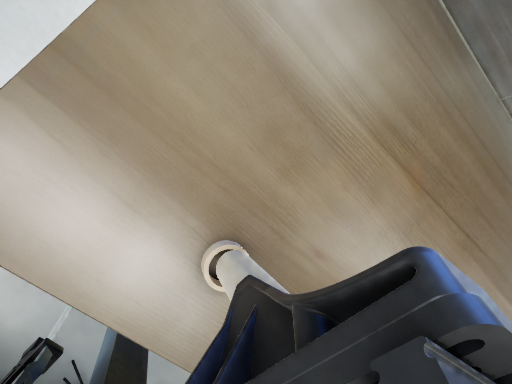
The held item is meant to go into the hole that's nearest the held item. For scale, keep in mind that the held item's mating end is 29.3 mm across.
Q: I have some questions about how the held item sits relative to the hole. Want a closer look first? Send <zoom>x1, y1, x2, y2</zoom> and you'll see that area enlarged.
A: <zoom>170, 210, 270, 310</zoom>
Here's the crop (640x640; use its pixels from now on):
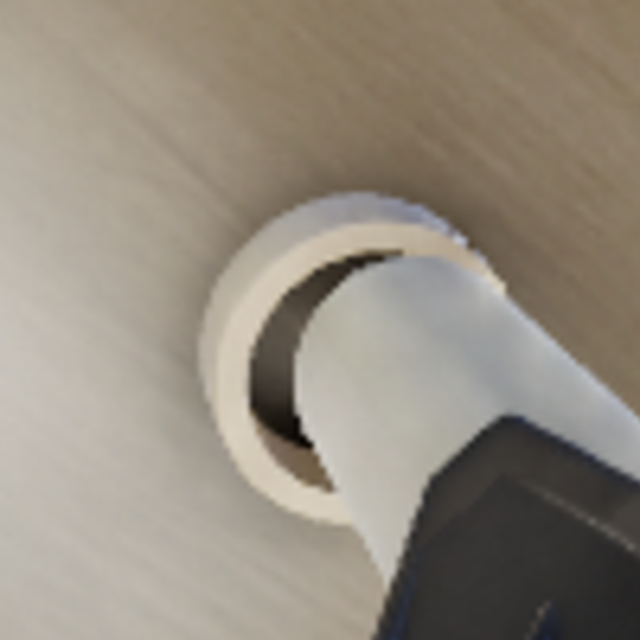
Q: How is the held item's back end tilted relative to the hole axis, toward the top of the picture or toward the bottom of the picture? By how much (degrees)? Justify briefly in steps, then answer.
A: Leading end at (408, 369)
20 mm back along its center line: (448, 422)
If it were straight, that would be at (450, 429)
The difference has a component of 7.2 px toward the top of the picture
At about 8.39 px/mm, that's 7.2 / 8.39 = 0.9 mm
Its back end leans asin(0.9 / 20) = 3° that way, so its leading end points toward the bottom of the picture
So: Up, 3°
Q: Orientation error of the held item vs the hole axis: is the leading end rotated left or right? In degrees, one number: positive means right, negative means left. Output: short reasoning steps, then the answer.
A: Leading end at (408, 369)
20 mm back along its center line: (448, 422)
If it were straight, that would be at (450, 429)
The difference has a component of 2.4 px left
At about 8.43 px/mm, that's 2.4 / 8.43 = 0.3 mm
Its back end leans asin(0.3 / 20) = 1° that way, so its leading end points right
So: 1
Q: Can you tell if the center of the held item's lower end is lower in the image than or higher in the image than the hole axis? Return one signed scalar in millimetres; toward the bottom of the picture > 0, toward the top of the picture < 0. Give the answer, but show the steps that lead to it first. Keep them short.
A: Leading end at (408, 369), hole at (372, 373)
Gap along the axis ≈ 8.4 mm
Pushed straight in, it lands at (392, 346)
Its miss has a component of 24.2 px toward the top of the picture
Scale that way ≈ 7.44 px/mm
Offset = 24.2 / 7.44 = 3.3 mm
So: -3.3
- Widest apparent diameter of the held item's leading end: 239 px
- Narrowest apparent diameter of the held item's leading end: 216 px
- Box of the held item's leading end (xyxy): [292, 253, 518, 483]
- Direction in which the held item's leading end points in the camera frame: [-0.31, -0.04, 0.95]
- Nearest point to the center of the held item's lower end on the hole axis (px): (387, 396)
